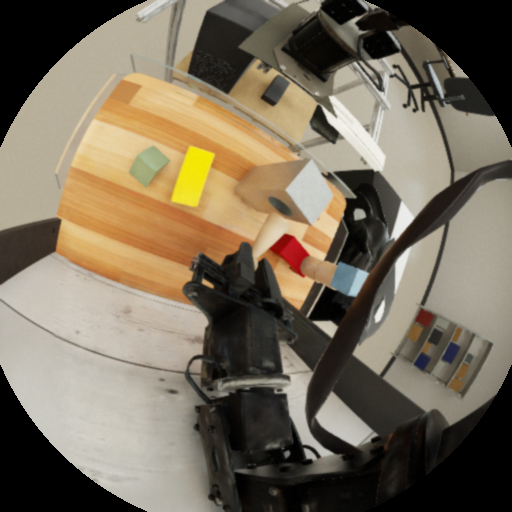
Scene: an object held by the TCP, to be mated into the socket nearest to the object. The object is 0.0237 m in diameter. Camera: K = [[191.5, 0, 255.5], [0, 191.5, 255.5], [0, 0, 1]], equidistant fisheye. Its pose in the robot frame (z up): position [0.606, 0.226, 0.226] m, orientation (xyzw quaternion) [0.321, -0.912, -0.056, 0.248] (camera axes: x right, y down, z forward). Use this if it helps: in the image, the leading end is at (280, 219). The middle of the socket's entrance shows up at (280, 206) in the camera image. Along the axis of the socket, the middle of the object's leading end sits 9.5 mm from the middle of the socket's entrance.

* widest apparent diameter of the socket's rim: 30 px
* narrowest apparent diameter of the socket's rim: 10 px
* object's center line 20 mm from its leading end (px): (267, 236)
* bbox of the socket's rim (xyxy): [268, 196, 292, 216]
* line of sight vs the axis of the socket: 71 degrees
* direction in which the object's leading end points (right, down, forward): [0.61, -0.79, 0.05]
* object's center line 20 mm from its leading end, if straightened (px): (267, 236)
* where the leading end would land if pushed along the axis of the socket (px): (286, 212)
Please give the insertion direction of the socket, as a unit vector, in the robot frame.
[0.00, -1.00, 0.00]
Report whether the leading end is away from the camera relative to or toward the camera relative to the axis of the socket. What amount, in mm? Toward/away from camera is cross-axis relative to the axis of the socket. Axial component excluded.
Unclear from this view: probably between 1.0 mm toward and 11.0 mm away. A closer look or another angle would help.
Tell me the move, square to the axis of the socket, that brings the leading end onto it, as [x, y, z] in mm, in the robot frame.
[7.4, 0.0, -2.3]
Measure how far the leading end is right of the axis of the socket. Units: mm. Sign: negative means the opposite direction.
+7.6
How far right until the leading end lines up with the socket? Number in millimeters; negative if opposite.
-7.6
